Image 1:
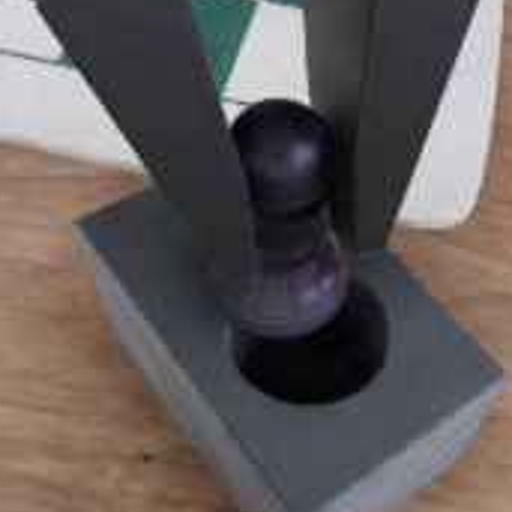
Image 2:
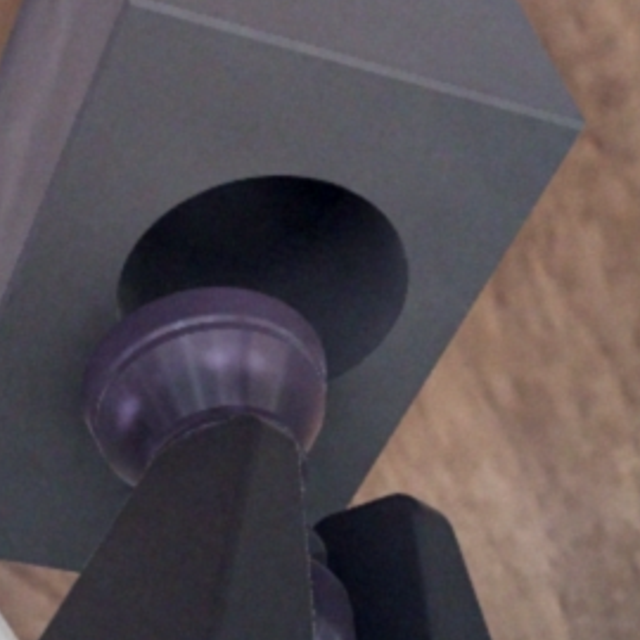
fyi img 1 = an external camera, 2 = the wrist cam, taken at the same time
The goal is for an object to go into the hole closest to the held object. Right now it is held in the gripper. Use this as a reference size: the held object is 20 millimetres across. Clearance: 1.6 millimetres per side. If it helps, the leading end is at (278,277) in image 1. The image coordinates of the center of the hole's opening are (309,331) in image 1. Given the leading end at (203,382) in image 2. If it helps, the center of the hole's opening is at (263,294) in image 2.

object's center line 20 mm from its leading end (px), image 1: (279,187)
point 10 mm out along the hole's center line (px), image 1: (312,290)
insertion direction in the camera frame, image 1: [-0.13, 0.49, 0.86]
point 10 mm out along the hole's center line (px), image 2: (283,383)
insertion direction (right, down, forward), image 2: [-0.10, -0.57, 0.81]
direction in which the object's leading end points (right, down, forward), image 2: [-0.14, -0.54, 0.83]
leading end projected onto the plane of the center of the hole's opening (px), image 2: (202,375)
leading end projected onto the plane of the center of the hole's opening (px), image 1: (278,280)
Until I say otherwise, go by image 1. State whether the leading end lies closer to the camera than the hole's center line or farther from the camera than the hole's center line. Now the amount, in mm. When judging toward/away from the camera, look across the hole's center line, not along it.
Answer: 8.4 mm farther
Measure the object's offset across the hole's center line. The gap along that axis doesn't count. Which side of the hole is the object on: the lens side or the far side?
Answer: the far side
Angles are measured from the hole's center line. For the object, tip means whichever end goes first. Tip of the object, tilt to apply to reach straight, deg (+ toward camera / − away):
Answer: 3°
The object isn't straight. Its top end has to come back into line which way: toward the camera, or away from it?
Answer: away
